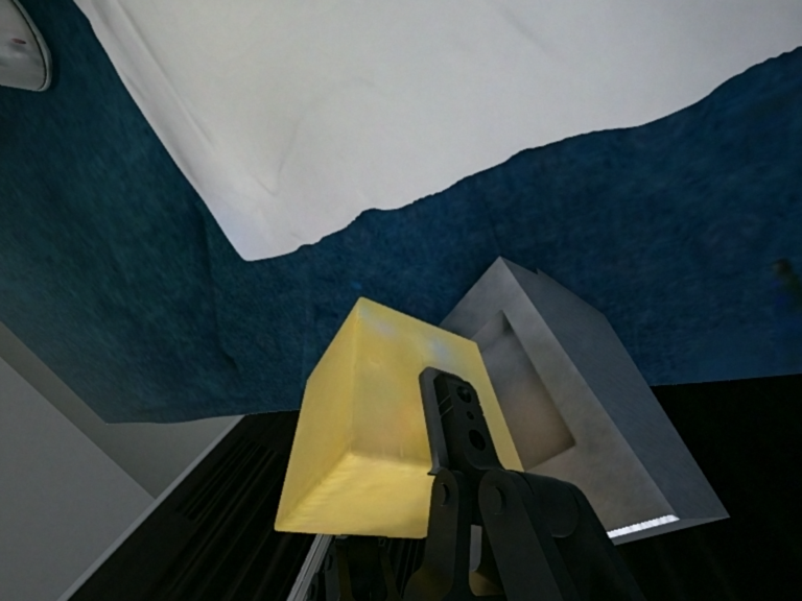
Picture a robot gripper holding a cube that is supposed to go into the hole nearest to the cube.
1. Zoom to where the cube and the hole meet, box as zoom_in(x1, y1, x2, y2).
zoom_in(340, 161, 780, 601)
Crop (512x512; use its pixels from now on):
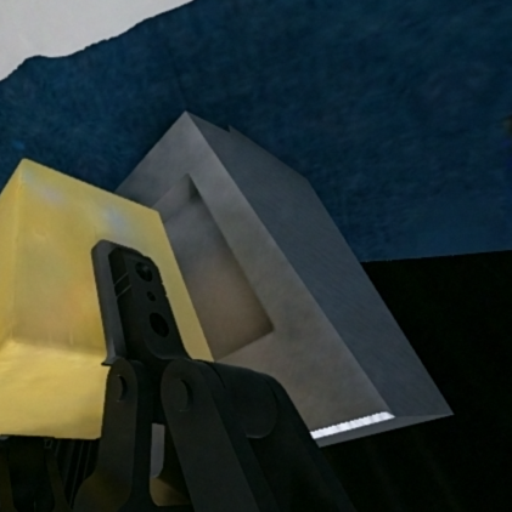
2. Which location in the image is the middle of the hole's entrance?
[163, 281]
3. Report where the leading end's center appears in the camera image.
[129, 318]
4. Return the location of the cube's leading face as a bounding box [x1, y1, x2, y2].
[79, 210, 223, 440]
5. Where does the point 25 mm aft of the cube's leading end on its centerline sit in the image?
[82, 307]
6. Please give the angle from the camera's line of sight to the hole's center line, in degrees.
46°
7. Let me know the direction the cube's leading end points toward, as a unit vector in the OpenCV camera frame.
[0.85, 0.37, 0.37]
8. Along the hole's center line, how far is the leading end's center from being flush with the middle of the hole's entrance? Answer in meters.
0.0158 m
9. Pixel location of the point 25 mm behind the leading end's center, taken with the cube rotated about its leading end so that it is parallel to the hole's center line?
[81, 312]
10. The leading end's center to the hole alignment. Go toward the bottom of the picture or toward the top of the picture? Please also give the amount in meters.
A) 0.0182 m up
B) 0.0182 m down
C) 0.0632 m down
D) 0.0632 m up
A
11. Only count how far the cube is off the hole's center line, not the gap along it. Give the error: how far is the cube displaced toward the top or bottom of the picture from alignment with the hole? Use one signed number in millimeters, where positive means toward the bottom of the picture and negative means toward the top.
+18.2 mm
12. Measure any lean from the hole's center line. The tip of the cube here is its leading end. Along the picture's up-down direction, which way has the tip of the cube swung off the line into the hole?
Downward
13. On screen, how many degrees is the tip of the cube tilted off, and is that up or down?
5°, down
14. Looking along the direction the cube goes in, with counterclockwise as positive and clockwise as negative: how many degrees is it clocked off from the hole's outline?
2°
